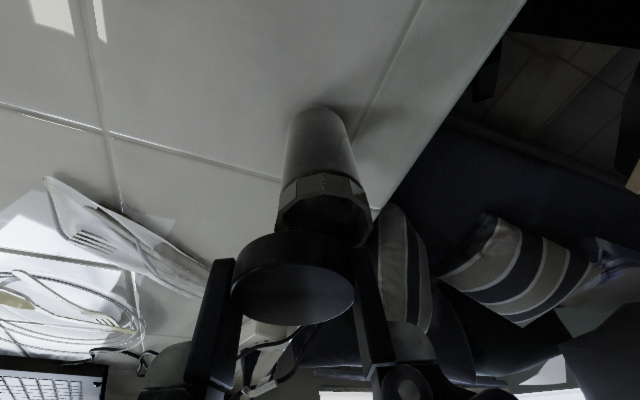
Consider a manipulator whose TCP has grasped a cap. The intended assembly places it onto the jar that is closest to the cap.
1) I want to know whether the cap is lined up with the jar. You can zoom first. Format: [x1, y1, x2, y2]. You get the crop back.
[170, 140, 400, 370]
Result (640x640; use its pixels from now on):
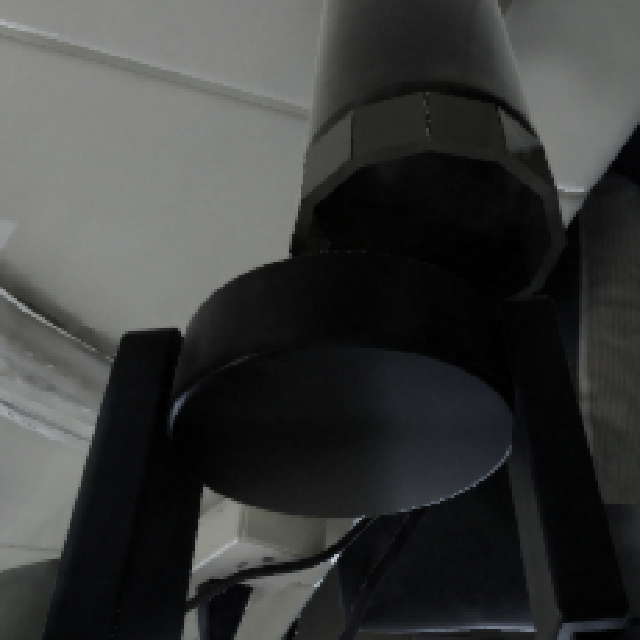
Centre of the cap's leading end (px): (348,358)
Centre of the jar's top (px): (429,249)
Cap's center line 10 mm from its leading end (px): (347,423)
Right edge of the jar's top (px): (566,246)
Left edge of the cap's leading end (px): (185,365)
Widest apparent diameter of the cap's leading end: 323 px
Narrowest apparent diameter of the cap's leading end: 188 px
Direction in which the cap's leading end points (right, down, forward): [-0.06, -0.65, 0.76]
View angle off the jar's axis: 46°
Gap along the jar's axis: 9.7 mm
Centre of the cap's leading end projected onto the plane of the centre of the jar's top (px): (350,304)
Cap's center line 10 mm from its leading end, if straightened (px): (346,422)

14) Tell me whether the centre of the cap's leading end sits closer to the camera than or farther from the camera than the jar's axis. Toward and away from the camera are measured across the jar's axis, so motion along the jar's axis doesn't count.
Farther

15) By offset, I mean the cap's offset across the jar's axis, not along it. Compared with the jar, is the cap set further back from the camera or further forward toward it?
Further back

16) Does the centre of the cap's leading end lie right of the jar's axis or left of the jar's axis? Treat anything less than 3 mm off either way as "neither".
Left

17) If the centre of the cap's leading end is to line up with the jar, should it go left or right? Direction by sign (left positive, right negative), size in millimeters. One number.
-11.8
